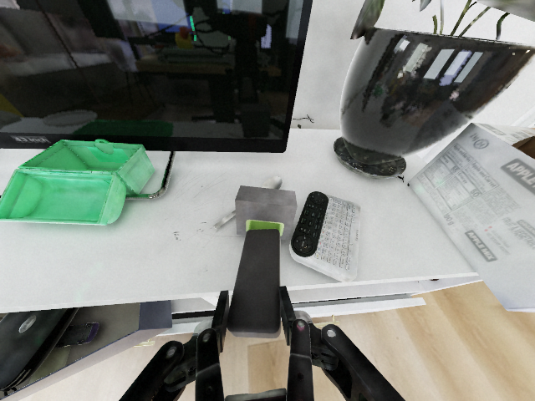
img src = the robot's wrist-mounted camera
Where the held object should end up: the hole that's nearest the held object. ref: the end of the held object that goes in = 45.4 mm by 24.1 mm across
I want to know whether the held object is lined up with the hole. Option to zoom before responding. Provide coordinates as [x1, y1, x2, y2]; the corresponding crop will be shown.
[170, 190, 340, 360]
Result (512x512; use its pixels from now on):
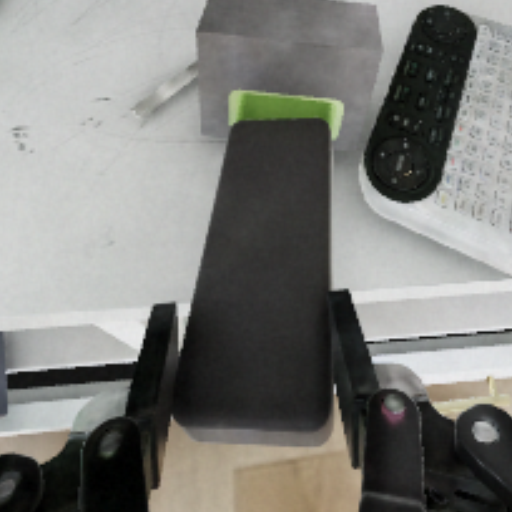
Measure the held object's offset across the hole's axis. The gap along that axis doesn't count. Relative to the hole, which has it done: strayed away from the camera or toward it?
away
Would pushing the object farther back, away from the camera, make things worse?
Yes
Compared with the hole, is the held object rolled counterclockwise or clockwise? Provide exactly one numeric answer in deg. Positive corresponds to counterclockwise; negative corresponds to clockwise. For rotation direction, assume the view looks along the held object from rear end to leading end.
11.1
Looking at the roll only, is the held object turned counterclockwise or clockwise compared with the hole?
Counterclockwise
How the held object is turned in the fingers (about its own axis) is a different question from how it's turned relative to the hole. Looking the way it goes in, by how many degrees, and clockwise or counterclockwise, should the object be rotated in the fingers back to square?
It should be rotated 8.7° clockwise back to square.
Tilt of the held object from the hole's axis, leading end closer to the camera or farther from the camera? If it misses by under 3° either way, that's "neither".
neither
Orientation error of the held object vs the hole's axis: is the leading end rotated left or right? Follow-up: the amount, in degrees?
Right, 0.1°
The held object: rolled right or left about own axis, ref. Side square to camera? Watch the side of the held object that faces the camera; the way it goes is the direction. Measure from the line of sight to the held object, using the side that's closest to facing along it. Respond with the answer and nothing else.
Left
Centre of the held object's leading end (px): [282, 132]
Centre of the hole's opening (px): [285, 116]
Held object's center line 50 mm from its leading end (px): [272, 235]
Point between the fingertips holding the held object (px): [253, 316]
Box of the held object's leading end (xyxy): [235, 114, 328, 148]
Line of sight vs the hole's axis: 47.7°
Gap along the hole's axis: 6 mm
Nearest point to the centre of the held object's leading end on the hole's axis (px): [284, 125]
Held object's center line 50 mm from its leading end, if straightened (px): [272, 234]
